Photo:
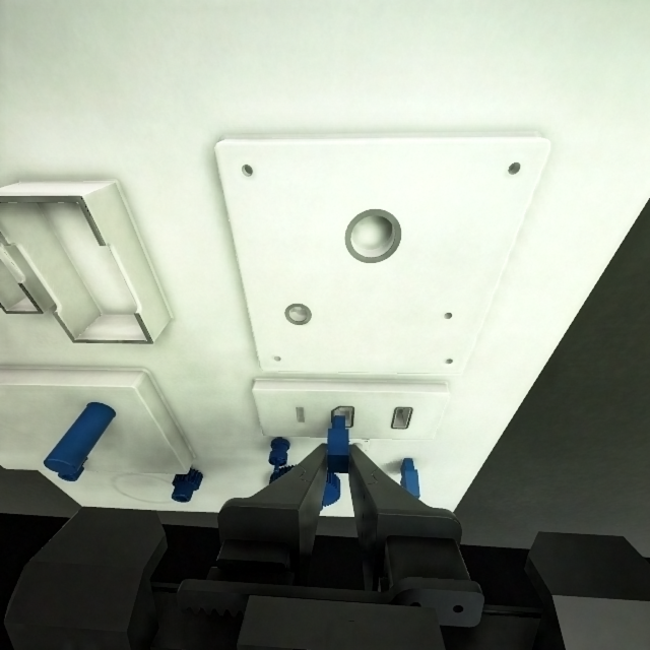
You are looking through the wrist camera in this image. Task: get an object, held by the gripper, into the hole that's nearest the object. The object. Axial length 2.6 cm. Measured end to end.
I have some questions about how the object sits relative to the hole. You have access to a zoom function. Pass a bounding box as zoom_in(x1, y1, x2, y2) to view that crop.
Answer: zoom_in(260, 380, 370, 490)
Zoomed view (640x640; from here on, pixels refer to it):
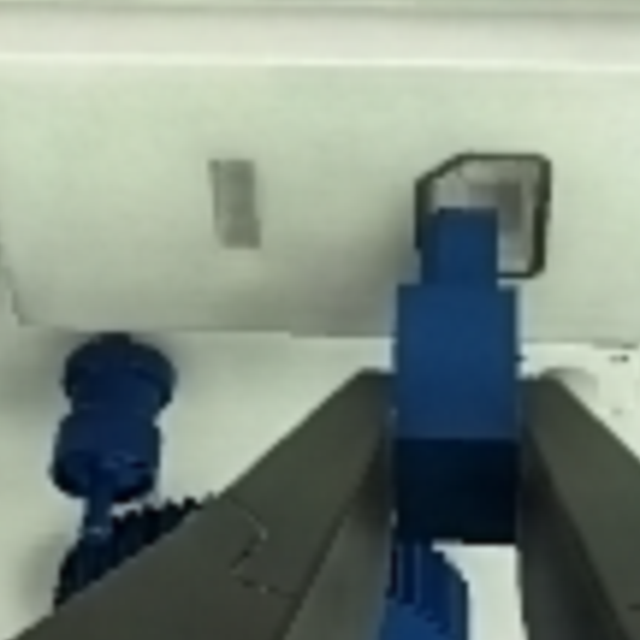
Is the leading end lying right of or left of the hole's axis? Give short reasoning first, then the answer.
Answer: Leading end at (460, 253), hole at (481, 218)
Gap along the axis ≈ 3.4 mm
Pushed straight in, it lands at (460, 225)
Its miss has a component of 21.5 px left
Scale that way ≈ 9.19 px/mm
Offset = 21.5 / 9.19 = 2.3 mm
So: Left
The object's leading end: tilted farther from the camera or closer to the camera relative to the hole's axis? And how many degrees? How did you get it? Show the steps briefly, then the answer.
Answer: Leading end at (460, 253)
20 mm back along its center line: (456, 432)
If it were straight, that would be at (460, 430)
The difference has a component of 2.2 px farther from the camera
At about 5.29 px/mm, that's 2.2 / 5.29 = 0.4 mm
Its tail end leans asin(0.4 / 20) = 1° that way, so its leading end points closer to the camera
So: Closer, 1°
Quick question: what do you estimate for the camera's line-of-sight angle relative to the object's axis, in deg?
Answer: 57°
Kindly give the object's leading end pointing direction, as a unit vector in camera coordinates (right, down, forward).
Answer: [0.05, -0.63, 0.77]
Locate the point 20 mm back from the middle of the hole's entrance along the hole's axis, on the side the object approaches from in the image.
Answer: (484, 390)
